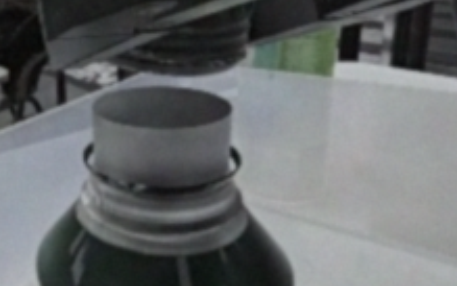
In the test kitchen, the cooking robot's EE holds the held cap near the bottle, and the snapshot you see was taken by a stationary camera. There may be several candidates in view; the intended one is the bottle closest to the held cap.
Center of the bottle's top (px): (160,104)
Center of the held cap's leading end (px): (160,52)
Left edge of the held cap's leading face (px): (81,43)
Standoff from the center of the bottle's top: 13.3 mm
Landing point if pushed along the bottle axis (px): (160,104)
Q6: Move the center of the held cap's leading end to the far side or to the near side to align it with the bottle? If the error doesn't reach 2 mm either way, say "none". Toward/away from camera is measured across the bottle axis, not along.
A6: none
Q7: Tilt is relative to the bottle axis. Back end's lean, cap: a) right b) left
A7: a
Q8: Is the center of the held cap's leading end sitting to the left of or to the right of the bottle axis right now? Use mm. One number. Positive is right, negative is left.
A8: 0.0
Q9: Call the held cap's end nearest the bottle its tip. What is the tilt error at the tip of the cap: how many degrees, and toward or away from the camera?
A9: 4° away from the camera
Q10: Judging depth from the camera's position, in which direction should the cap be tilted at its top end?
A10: Away from the camera's position
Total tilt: 8°
